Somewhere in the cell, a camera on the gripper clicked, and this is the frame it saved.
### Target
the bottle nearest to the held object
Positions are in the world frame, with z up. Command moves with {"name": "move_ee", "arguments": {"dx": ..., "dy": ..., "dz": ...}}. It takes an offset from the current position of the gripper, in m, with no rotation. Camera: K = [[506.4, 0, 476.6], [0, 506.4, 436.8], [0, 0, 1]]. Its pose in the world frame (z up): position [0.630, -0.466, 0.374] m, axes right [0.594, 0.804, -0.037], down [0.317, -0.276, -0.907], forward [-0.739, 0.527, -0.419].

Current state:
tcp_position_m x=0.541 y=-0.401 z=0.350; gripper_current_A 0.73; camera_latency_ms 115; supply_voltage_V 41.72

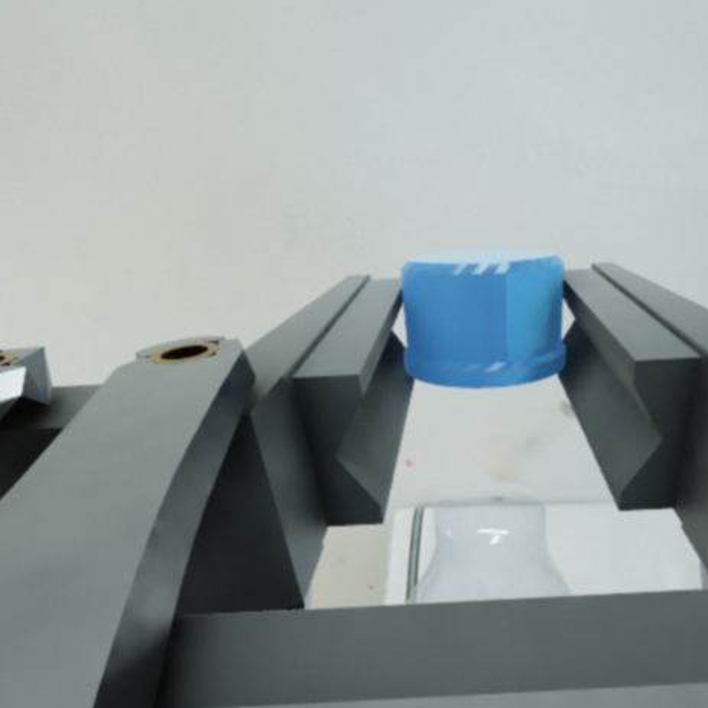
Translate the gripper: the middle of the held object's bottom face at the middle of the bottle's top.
{"name": "move_ee", "arguments": {"dx": 0.002, "dy": -0.001, "dz": -0.034}}
